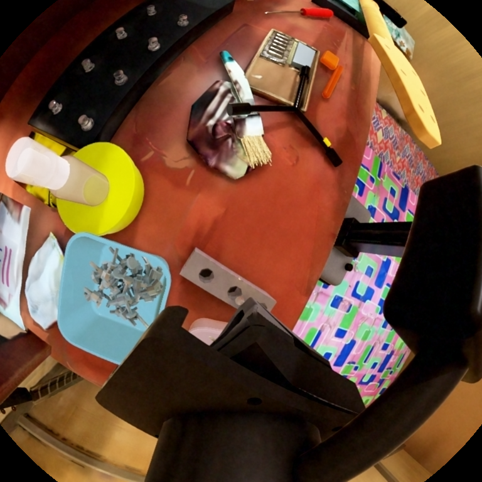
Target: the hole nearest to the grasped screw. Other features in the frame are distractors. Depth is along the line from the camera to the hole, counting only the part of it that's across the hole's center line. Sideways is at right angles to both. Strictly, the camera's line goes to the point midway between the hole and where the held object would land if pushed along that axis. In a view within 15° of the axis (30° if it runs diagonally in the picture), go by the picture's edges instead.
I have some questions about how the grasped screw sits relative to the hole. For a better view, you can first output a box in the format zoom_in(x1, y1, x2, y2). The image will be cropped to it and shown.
zoom_in(190, 250, 290, 350)
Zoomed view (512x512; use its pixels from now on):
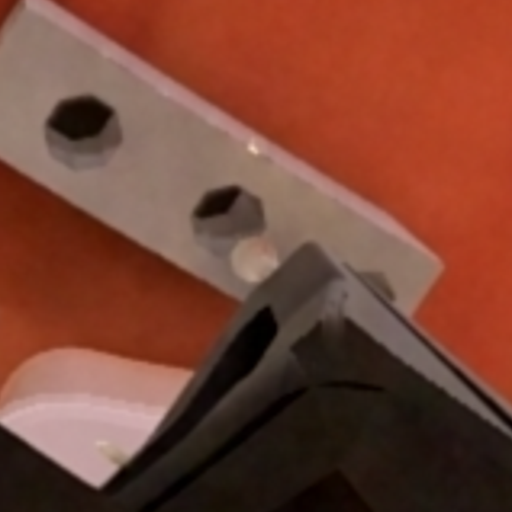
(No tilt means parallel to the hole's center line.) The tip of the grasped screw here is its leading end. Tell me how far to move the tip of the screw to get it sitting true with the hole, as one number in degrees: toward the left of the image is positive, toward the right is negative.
-4.9°
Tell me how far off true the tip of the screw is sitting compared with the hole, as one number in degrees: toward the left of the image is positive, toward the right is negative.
4.9°
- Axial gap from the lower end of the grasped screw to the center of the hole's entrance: 14.6 mm
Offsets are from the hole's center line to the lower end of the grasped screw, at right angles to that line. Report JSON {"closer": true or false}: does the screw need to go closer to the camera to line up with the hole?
{"closer": true}
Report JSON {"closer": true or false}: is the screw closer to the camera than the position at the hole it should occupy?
{"closer": false}
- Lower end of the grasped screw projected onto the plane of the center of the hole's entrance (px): (236, 232)
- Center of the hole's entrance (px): (228, 221)
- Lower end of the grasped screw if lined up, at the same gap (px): (243, 246)
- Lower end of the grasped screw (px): (252, 257)
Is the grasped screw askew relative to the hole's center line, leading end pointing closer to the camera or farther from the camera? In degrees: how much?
5.7° farther
